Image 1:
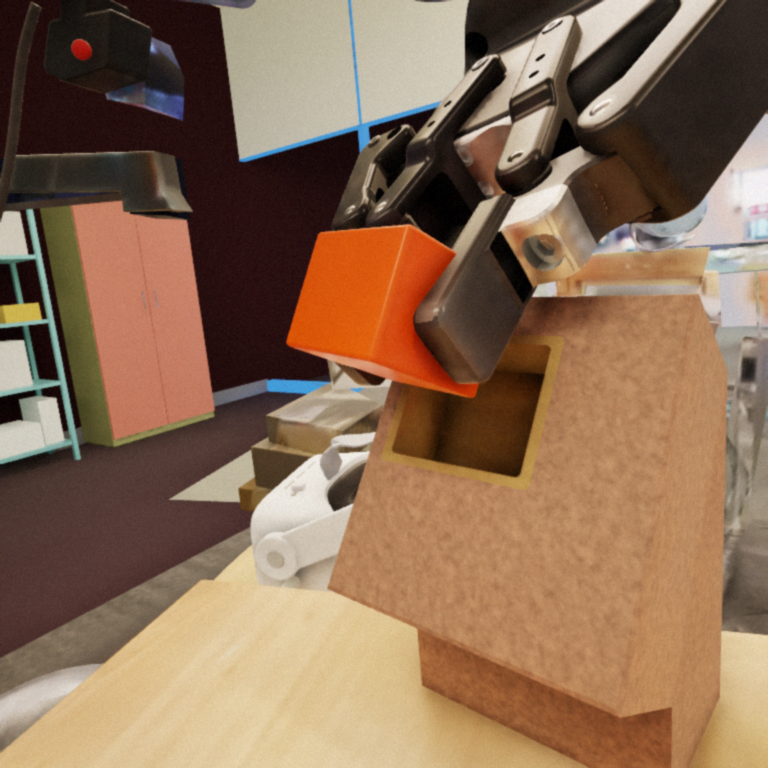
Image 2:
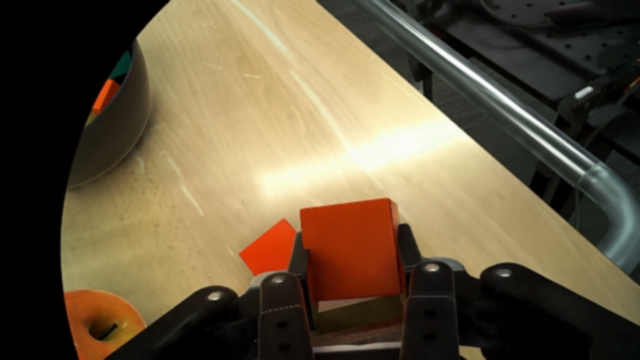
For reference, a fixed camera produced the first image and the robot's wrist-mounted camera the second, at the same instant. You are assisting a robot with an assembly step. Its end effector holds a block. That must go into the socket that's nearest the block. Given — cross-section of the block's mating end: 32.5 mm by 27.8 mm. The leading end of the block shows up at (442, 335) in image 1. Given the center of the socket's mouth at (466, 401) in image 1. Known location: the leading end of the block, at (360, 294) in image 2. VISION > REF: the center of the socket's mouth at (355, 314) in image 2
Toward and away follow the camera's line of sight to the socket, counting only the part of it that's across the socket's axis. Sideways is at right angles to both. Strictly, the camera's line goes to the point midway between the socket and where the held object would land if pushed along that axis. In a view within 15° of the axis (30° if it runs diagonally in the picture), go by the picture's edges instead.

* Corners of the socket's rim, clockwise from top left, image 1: (424, 340), (551, 345), (519, 478), (390, 452)
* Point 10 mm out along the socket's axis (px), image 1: (446, 387)
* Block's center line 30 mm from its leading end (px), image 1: (350, 294)
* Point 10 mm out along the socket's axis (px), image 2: (348, 289)
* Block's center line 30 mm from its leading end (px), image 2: (351, 212)
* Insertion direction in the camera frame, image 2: [0.27, 0.96, -0.02]
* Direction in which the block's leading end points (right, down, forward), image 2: [0.11, 0.98, -0.14]
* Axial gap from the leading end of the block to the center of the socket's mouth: 0.010 m
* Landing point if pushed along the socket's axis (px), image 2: (368, 321)
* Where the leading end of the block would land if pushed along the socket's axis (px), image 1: (462, 352)
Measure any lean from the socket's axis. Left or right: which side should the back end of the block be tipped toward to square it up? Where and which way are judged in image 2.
Left
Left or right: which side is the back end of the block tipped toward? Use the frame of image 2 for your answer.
Right
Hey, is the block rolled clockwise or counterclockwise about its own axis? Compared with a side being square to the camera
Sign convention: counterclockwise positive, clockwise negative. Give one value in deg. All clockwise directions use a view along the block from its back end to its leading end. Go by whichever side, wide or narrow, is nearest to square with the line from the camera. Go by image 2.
-10.5
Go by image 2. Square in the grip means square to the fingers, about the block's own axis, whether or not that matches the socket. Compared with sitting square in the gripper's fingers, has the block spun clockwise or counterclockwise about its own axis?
Clockwise
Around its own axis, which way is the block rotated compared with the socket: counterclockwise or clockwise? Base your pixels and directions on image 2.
Clockwise
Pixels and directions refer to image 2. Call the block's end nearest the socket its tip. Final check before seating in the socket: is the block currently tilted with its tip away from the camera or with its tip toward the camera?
It is tilted with its tip 7.3° toward the camera.
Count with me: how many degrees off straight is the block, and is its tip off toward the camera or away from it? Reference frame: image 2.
7.3 degrees, toward the camera.
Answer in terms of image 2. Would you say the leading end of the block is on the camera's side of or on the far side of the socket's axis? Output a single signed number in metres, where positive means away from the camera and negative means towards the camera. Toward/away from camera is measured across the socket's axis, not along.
-0.014
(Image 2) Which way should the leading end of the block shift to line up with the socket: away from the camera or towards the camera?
Away
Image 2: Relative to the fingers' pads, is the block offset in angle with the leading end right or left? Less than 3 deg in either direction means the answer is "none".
none
